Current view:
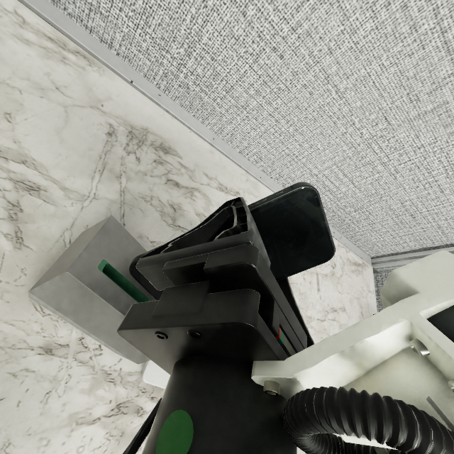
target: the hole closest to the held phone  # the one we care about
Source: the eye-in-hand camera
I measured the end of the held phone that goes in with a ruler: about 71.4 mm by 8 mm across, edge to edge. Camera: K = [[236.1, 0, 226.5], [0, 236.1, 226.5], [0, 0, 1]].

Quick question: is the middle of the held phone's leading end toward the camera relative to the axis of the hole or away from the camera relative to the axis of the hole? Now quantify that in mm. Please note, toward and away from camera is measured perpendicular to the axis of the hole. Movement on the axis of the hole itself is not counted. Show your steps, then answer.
Leading end at (152, 293), hole at (138, 296)
Gap along the axis ≈ 4.6 mm
Pushed straight in, it lands at (147, 295)
Its miss has a component of 8.9 px away from the camera
Scale that way ≈ 0.86 px/mm
Offset = 8.9 / 0.86 = 10.3 mm
Answer: Away, 10.3 mm

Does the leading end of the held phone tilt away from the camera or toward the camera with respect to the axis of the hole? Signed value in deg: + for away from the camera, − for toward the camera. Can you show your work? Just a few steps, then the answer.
Leading end at (152, 293)
50 mm back along its center line: (205, 270)
If it were straight, that would be at (203, 271)
The difference has a component of 2.5 px away from the camera
At about 0.55 px/mm, that's 2.5 / 0.55 = 4.5 mm
Its back end leans asin(4.5 / 50) = 5° that way, so its leading end points toward the camera
Answer: -5

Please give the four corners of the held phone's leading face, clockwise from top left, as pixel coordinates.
(130, 266), (172, 310), (171, 317), (127, 273)

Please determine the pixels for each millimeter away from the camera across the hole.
0.9

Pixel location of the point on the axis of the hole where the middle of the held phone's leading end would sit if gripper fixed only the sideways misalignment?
(143, 294)
